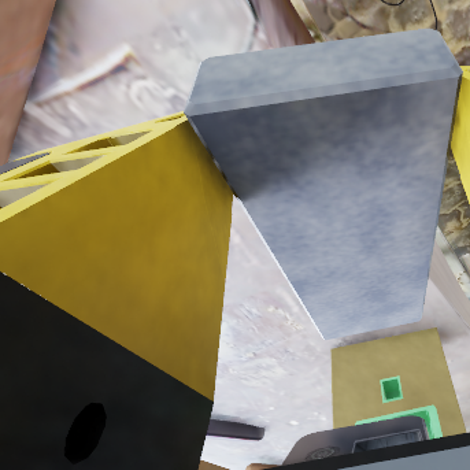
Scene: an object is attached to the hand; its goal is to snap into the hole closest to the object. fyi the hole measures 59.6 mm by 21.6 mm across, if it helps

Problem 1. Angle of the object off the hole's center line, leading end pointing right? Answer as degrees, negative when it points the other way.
-1

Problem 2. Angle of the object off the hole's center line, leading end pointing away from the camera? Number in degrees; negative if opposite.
+13

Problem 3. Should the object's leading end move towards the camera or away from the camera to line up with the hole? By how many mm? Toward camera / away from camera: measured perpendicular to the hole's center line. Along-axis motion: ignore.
7.4 mm towards

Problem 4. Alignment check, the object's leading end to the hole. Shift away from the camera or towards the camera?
Towards

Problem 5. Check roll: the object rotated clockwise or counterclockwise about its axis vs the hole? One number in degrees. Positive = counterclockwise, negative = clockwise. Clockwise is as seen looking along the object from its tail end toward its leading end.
+1
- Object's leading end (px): (370, 312)
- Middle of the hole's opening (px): (397, 431)
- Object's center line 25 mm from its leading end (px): (367, 298)
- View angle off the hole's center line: 16 degrees
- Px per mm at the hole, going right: 1.2
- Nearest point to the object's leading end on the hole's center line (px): (372, 325)
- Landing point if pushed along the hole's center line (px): (396, 421)
